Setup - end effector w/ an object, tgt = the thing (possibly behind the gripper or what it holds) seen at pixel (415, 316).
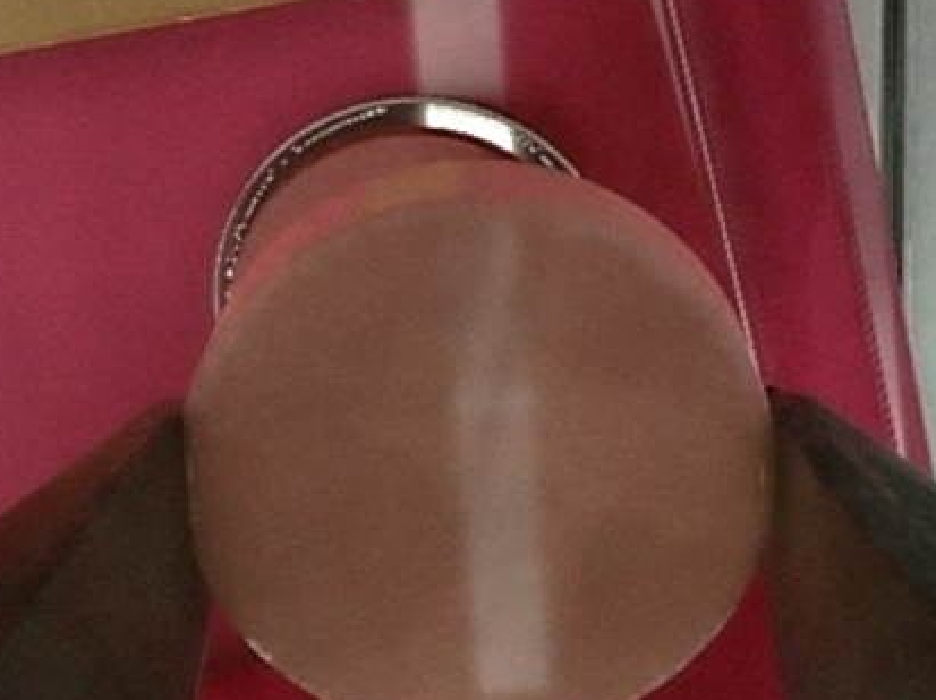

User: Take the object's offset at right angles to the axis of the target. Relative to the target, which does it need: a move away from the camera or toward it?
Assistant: away

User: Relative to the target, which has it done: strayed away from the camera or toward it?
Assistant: toward

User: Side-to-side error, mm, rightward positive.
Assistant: 8.1 mm

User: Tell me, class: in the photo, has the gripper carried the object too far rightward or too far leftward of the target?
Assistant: It has carried it too far rightward.
